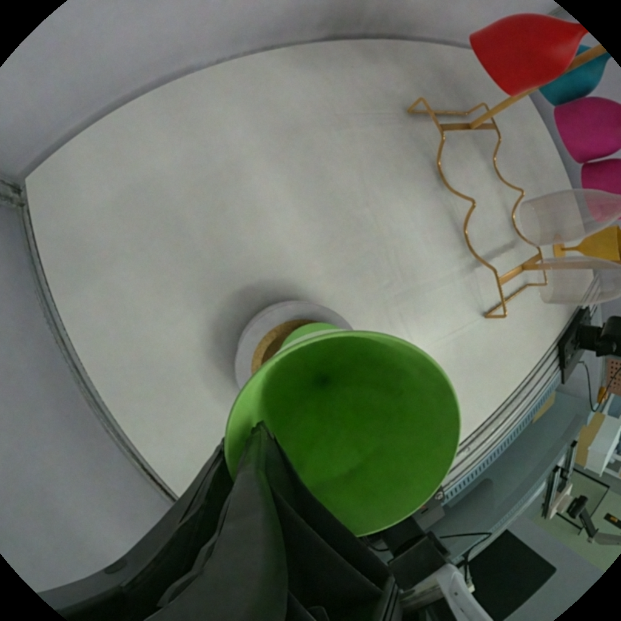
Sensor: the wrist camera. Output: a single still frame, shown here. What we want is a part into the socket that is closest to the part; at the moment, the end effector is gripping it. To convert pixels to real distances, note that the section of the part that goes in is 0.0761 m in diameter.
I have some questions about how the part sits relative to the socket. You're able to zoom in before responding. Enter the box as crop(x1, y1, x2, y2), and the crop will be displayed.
crop(130, 251, 500, 621)
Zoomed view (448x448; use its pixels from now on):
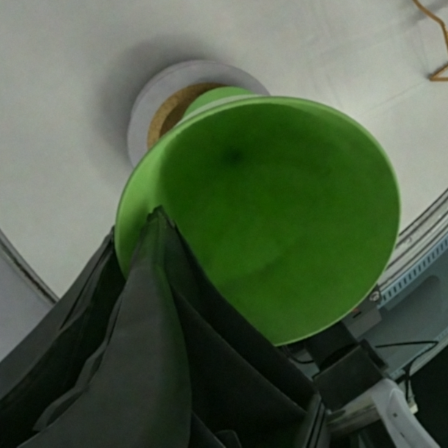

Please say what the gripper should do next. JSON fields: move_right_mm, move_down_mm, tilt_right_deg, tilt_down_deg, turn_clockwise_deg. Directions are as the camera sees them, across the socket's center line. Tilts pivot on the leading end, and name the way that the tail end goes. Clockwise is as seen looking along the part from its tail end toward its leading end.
{"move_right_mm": -12.7, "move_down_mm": 9.2, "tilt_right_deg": 11, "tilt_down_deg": 5, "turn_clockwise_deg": 0}

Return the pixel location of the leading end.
(229, 136)

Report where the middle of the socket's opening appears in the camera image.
(208, 142)

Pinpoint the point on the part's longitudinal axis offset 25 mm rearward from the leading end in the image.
(231, 143)

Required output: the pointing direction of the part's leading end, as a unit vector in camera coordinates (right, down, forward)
[-0.04, 0.01, 1.00]

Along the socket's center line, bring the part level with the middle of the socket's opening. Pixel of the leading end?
(223, 131)

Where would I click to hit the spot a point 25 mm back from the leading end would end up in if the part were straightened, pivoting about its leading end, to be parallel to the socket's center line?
(238, 146)
